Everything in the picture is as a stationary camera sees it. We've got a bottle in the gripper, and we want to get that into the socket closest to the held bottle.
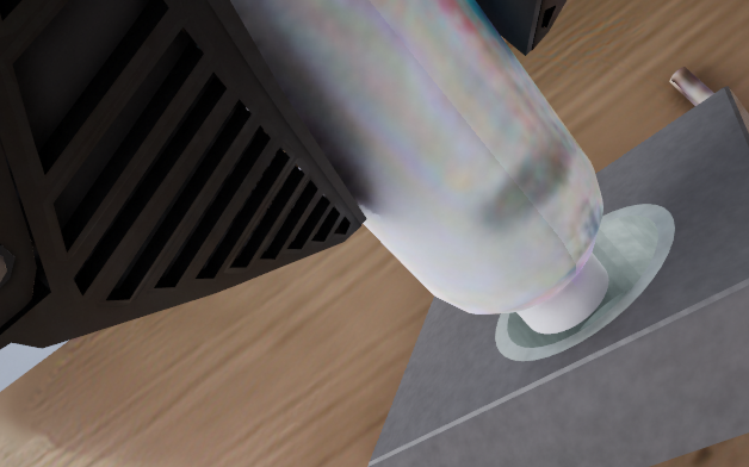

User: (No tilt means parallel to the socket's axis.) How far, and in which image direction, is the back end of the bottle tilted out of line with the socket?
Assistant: 2° to the right
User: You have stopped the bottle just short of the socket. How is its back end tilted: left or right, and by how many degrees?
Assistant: Right, 2°
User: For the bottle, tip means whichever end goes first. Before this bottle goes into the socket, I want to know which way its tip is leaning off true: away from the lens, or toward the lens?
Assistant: Away from the lens
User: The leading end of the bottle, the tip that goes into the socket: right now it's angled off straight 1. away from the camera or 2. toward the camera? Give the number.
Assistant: 1
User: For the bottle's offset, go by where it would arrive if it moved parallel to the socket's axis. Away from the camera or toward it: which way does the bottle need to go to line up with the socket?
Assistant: away
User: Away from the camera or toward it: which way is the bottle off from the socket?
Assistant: toward
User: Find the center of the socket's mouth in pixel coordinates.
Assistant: (577, 279)
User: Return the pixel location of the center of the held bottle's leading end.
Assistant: (565, 296)
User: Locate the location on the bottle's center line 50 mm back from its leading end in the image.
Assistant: (365, 59)
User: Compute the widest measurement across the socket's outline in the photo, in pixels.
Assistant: 184 px
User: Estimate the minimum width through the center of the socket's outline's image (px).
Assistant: 78 px
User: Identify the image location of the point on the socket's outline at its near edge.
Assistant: (608, 311)
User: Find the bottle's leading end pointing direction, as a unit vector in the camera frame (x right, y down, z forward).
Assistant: [0.64, 0.64, 0.43]
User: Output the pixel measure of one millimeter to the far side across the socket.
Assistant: 2.4
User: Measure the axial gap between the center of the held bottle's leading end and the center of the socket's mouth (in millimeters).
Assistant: 3.5 mm
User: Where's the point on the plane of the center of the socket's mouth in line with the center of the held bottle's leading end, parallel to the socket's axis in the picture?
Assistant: (578, 310)
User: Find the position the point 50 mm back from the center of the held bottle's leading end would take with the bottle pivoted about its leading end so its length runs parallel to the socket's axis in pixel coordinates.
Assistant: (352, 66)
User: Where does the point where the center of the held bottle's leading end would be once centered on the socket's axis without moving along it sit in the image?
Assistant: (564, 266)
